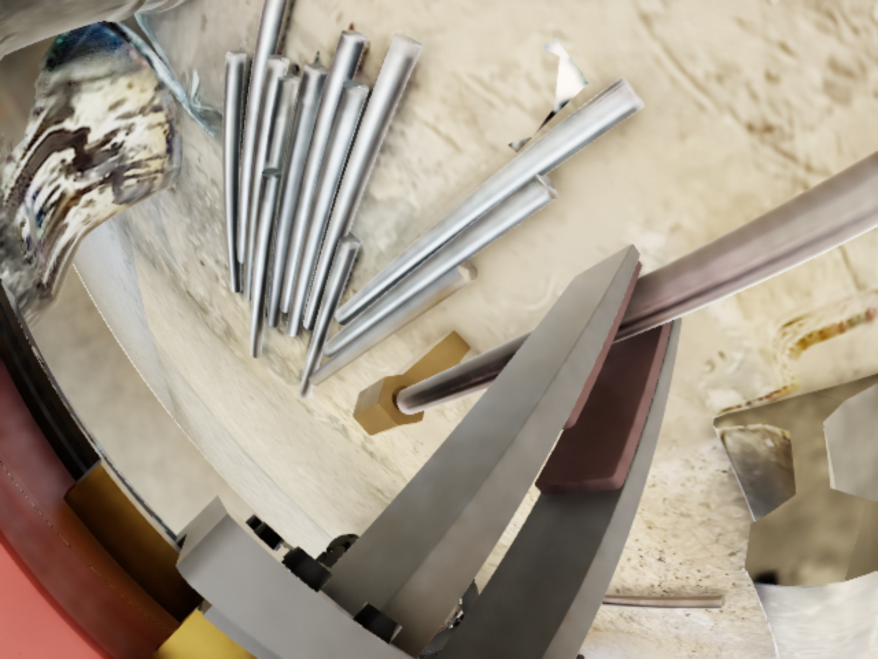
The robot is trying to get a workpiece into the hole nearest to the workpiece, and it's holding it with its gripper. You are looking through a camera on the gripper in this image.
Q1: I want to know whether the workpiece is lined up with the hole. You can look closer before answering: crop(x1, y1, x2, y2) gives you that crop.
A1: crop(330, 350, 470, 490)
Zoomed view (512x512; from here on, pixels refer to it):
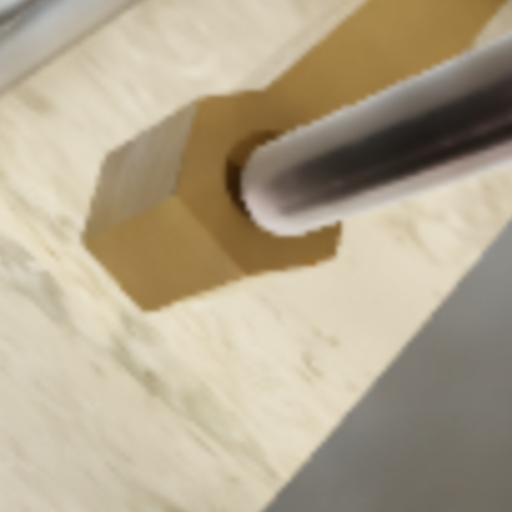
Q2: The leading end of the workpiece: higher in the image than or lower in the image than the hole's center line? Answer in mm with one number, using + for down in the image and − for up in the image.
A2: 2.0
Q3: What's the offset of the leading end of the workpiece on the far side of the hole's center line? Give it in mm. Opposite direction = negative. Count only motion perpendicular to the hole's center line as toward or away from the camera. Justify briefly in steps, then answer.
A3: Leading end at [281, 189], hole at [269, 178]
Gap along the axis ≈ 7.6 mm
Pushed straight in, it lands at [255, 200]
Its miss has a component of 22.1 px toward the camera
Scale that way ≈ 6.45 px/mm
Offset = 22.1 / 6.45 = 3.4 mm
Final answer: -3.4
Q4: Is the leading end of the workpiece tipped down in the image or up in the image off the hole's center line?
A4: up
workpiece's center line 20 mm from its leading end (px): [356, 160]
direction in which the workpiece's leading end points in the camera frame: [-0.51, 0.32, 0.80]
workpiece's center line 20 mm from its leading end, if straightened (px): [360, 153]
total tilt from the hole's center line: 3°
